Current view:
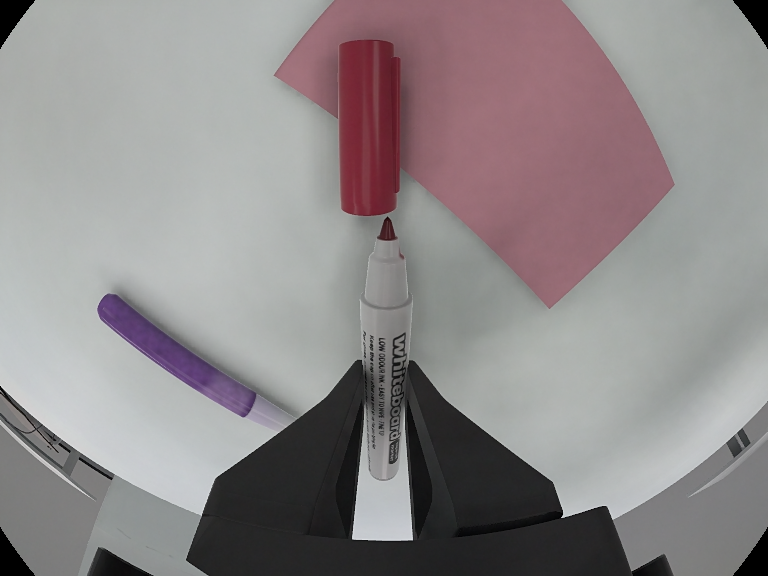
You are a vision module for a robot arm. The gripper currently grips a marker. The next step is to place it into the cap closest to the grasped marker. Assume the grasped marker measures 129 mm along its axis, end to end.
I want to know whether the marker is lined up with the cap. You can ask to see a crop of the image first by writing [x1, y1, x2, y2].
[280, 160, 460, 340]
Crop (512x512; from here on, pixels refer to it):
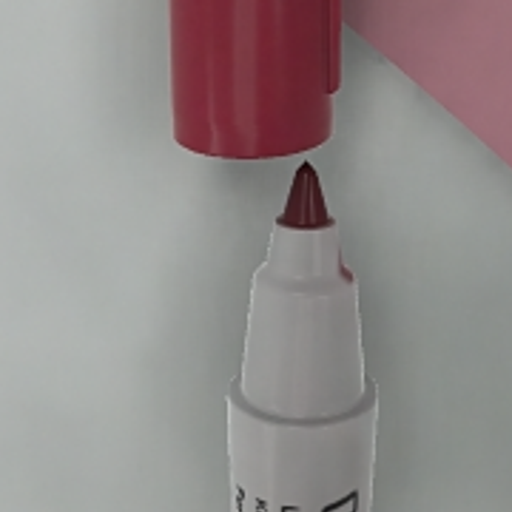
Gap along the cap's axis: 0.002 m
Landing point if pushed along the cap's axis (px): [306, 135]

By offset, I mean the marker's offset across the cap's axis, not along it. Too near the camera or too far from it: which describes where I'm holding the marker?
Too near the camera.

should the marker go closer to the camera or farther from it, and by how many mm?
farther from the camera, 1 mm

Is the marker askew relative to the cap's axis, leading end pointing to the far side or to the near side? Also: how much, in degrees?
Far side, 7 degrees
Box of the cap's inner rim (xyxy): [182, 111, 323, 156]
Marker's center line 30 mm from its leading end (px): [301, 427]
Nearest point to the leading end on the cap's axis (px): [253, 156]
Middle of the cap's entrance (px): [253, 132]
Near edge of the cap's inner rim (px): [251, 156]
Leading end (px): [306, 160]
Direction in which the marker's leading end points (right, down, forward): [0.01, -0.89, -0.46]
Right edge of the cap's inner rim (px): [324, 131]

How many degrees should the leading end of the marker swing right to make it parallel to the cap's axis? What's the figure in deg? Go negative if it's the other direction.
-1

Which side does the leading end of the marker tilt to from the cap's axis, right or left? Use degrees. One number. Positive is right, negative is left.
+1
